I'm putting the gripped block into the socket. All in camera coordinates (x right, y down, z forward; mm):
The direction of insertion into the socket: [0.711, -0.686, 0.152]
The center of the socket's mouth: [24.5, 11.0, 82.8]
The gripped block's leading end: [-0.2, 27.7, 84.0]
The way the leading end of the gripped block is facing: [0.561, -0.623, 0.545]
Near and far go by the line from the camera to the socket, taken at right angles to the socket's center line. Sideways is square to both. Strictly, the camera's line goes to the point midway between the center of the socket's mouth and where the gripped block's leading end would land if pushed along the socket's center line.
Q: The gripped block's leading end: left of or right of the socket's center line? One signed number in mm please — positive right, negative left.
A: -6.4

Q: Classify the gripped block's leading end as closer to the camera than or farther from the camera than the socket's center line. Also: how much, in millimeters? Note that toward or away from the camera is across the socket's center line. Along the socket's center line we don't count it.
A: Farther, 4.1 mm

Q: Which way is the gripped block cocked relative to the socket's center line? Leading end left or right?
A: Left

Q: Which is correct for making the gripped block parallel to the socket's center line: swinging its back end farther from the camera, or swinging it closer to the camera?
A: Farther
